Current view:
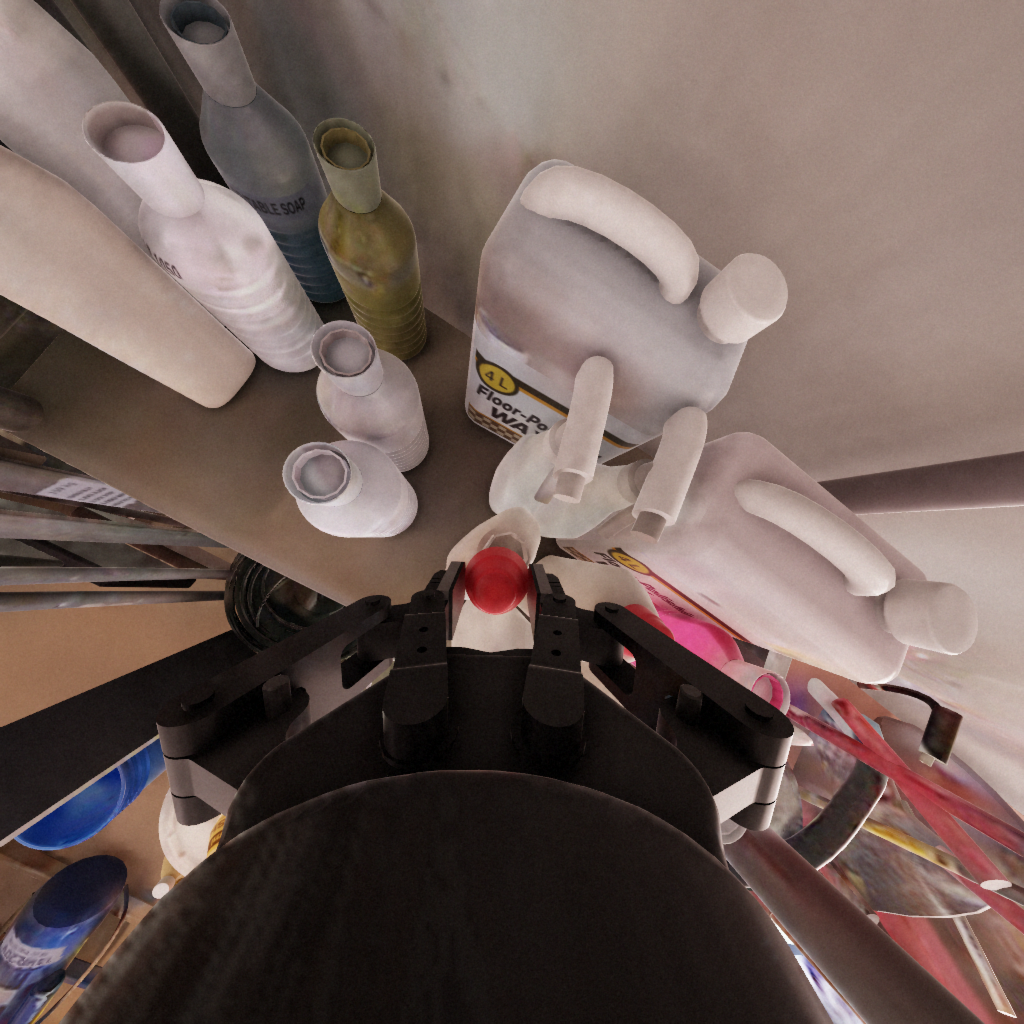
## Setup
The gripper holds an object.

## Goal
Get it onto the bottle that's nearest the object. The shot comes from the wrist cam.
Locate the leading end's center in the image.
x=496, y=579
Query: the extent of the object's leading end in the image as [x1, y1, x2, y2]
[464, 546, 529, 611]
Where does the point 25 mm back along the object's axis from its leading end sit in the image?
x=495, y=589
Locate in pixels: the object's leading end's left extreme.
x=464, y=578
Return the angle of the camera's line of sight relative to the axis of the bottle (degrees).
11°
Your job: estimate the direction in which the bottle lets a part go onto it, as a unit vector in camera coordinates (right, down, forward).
[-0.20, 0.08, 0.98]
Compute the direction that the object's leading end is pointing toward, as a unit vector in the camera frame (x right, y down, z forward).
[-0.02, 0.02, 1.00]
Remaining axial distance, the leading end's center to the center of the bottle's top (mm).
Hard to tell when looking along the axis: about 0 to 19 mm. A look from the side would settle it.
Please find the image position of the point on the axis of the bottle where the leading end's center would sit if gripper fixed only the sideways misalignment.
x=512, y=556
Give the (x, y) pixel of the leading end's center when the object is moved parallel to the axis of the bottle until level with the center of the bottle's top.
x=492, y=575
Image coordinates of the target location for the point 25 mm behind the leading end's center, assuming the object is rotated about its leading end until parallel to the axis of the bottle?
x=505, y=586
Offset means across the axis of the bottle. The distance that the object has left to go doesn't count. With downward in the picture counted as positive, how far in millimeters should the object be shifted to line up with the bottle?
-12 mm
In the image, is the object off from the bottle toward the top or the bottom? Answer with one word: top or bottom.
bottom
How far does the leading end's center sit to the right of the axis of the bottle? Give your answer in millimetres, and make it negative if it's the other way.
-9
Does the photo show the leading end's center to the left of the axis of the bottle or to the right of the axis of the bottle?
left
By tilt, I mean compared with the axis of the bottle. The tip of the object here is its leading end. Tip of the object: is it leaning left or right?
Right.
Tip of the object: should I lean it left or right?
Left.
